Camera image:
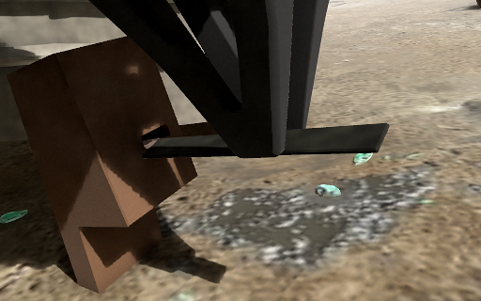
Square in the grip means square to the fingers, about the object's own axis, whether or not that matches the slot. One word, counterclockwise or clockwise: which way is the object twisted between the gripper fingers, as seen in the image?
counterclockwise

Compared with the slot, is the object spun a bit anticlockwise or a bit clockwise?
anticlockwise

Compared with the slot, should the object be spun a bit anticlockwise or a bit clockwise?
clockwise

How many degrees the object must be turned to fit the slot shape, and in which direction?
14° clockwise

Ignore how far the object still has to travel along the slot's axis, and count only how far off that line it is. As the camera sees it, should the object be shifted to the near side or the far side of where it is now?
the far side

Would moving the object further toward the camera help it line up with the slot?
No

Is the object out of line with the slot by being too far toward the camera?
Yes

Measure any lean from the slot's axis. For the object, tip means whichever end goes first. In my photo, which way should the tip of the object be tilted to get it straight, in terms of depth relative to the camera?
Toward the camera

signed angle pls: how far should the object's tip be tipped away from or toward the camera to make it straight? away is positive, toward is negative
-3°

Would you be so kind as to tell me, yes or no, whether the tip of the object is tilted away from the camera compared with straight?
Yes

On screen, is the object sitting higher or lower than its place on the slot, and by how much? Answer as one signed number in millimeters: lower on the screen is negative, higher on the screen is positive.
-4.2 mm

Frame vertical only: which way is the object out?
Toward the bottom

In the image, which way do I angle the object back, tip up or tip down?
Tip down
